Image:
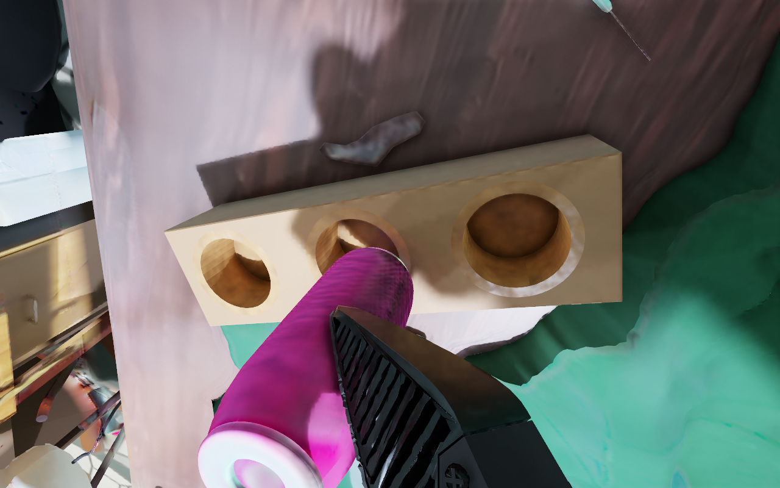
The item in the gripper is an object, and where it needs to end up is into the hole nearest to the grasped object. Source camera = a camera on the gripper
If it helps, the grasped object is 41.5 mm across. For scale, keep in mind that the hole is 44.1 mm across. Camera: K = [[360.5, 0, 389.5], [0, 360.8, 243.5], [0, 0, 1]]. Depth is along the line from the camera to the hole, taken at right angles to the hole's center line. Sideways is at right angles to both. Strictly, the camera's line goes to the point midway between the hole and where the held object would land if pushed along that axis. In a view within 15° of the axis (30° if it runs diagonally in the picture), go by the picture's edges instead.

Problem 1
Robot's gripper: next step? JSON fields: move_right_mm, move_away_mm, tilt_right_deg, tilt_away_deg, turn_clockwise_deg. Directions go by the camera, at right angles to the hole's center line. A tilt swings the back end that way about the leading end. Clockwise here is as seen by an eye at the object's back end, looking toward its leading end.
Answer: {"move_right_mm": -13.0, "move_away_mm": -1.8, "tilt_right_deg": 1, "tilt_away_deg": 5, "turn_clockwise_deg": 0}
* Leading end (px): [374, 282]
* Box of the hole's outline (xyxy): [315, 218, 400, 299]
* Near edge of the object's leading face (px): [393, 253]
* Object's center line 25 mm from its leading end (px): [359, 307]
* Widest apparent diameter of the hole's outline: 89 px
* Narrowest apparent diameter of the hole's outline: 75 px
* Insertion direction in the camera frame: [0.24, -0.40, 0.88]
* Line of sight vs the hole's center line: 33°
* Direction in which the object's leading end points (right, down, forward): [0.22, -0.34, 0.92]
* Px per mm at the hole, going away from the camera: 1.7
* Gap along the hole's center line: 4.5 mm
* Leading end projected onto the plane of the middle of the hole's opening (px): [377, 277]
